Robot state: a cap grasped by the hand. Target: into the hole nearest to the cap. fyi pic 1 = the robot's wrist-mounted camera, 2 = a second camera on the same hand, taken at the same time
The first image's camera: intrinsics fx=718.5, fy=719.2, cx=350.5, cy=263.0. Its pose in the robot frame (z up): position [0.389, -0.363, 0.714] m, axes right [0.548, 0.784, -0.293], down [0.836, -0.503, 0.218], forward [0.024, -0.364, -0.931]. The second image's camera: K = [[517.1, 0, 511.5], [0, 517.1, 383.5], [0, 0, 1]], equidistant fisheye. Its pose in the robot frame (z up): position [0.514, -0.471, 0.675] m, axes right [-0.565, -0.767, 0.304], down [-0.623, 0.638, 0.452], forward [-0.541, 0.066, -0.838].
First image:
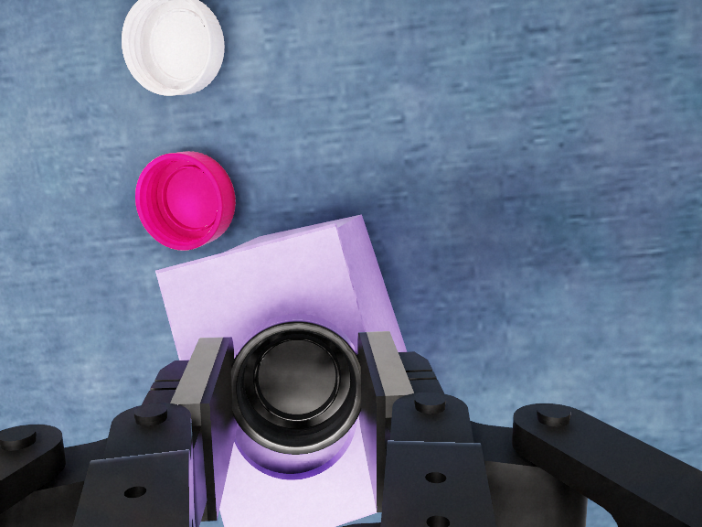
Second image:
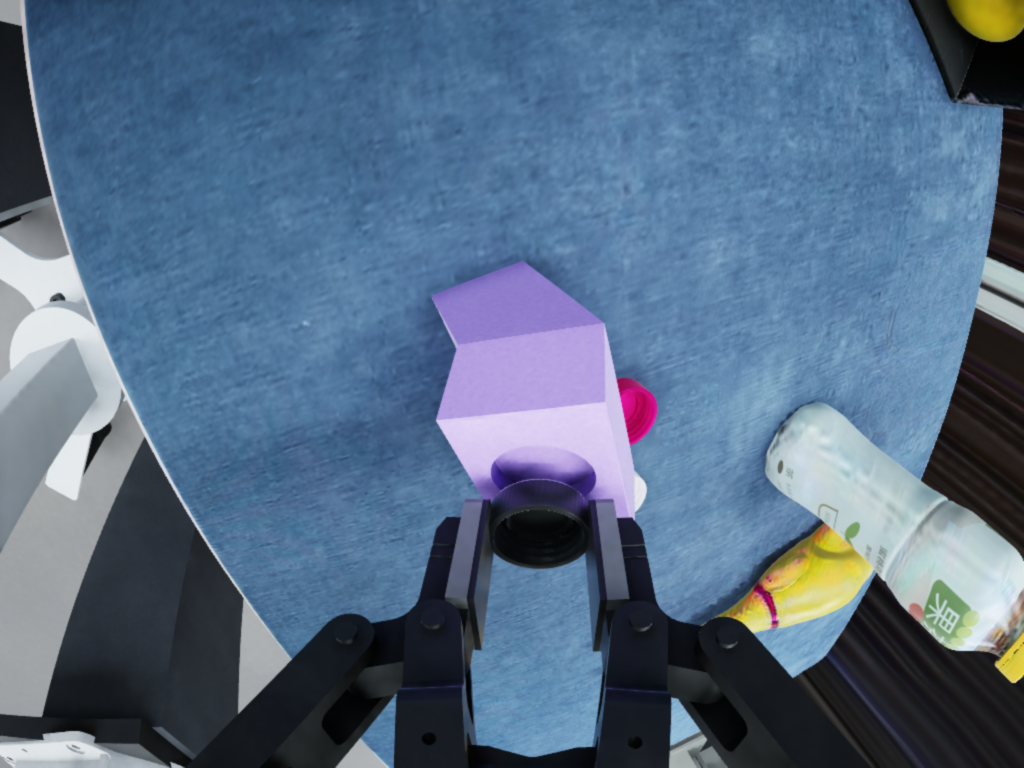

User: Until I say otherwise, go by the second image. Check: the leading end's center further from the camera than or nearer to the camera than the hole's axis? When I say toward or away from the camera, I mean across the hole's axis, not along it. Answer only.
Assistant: further
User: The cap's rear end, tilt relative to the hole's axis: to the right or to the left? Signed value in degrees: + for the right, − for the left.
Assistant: 3.6
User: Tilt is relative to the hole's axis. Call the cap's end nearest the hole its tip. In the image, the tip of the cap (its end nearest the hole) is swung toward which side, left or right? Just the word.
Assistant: left
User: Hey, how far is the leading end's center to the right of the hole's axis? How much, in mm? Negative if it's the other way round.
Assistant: 0.0
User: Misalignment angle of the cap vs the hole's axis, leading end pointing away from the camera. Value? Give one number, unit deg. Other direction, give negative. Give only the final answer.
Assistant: 10.8
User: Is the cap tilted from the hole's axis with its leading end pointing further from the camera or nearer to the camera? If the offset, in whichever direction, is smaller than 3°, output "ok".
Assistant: further
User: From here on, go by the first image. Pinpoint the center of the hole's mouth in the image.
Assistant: (294, 414)
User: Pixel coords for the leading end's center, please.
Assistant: (297, 375)
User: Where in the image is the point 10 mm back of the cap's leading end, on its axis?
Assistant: (296, 388)
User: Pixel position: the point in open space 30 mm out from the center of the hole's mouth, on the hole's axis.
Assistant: (303, 437)
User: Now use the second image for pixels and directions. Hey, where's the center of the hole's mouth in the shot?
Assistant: (543, 477)
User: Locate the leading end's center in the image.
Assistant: (539, 511)
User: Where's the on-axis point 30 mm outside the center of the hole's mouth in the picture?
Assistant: (532, 575)
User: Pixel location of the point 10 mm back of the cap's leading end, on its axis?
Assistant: (539, 538)
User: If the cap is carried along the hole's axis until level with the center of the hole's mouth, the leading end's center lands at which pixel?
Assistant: (541, 495)
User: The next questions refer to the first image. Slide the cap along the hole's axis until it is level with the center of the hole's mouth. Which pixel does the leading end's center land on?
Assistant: (295, 373)
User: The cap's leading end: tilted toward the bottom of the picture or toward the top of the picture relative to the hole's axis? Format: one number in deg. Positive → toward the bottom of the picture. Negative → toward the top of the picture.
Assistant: -10.7
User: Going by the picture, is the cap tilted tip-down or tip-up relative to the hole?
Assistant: tip-up
